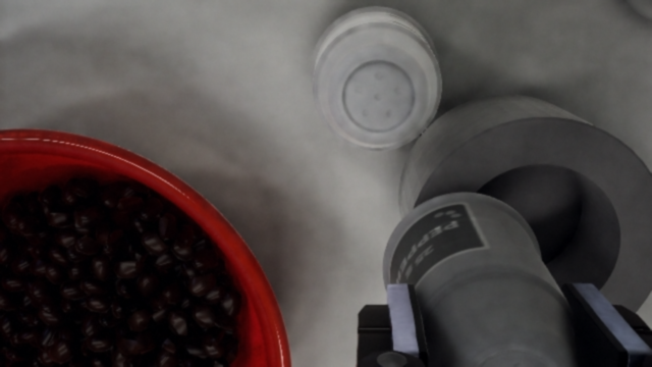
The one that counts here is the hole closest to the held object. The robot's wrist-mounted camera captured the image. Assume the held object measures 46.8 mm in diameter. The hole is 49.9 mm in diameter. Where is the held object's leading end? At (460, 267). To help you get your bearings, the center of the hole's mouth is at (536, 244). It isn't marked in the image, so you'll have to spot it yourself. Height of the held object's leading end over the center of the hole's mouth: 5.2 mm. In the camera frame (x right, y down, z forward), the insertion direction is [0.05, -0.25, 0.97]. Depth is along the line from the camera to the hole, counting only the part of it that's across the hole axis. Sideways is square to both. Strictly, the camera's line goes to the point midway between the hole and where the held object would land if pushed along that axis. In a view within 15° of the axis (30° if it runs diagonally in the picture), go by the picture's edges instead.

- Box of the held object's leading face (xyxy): [382, 191, 539, 338]
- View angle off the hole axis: 24 degrees
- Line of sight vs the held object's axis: 22 degrees
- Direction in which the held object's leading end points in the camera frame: [0.04, -0.23, 0.97]
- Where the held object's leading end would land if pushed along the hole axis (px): (458, 260)
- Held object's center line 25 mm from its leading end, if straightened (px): (473, 301)

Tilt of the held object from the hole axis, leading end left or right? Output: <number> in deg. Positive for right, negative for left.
-1
